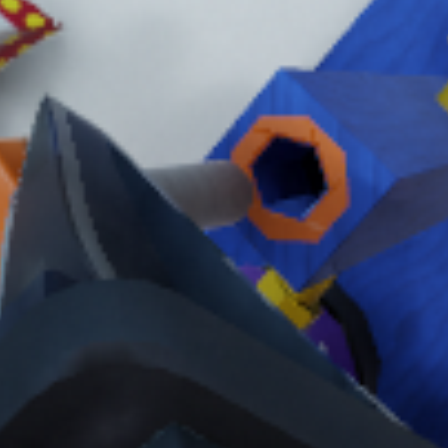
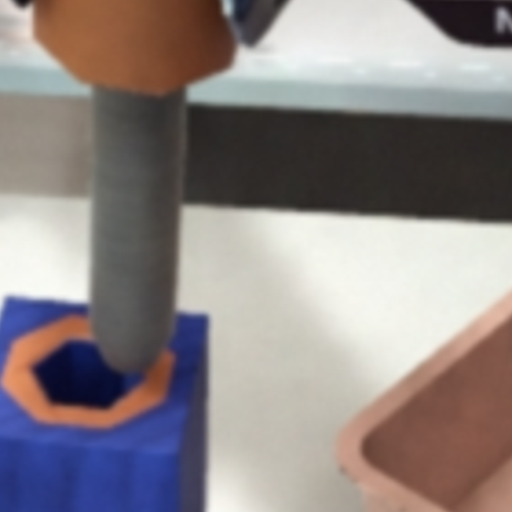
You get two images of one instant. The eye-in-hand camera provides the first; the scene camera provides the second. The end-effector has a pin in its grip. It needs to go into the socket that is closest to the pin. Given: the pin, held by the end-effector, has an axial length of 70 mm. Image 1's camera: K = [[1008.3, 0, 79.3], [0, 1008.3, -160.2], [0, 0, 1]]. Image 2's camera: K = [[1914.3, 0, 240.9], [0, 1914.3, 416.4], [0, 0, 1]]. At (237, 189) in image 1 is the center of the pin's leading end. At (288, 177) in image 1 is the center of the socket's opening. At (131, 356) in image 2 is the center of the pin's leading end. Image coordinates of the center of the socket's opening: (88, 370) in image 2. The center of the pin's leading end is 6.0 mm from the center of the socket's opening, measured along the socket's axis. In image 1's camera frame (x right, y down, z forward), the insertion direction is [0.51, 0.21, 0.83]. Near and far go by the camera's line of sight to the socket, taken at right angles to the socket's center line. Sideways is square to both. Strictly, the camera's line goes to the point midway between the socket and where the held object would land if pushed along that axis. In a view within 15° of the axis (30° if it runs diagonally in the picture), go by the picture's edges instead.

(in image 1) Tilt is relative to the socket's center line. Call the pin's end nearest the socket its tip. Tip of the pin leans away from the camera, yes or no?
No

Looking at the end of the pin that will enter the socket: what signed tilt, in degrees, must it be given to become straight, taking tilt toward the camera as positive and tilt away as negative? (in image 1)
-4°

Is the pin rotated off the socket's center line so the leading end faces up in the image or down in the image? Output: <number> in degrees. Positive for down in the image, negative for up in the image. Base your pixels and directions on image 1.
1

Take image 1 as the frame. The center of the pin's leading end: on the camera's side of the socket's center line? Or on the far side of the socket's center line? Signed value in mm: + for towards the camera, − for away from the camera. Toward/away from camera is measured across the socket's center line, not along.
-7
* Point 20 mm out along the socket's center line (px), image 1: (243, 186)
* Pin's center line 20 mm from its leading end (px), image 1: (178, 199)
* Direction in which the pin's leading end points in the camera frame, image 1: [0.57, 0.20, 0.79]
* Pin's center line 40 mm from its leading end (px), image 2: (139, 72)
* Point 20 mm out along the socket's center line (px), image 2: (82, 236)
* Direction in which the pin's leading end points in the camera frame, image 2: [-0.06, 0.70, 0.71]
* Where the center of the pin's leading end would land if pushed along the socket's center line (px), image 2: (132, 394)
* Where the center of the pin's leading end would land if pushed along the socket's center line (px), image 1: (250, 187)
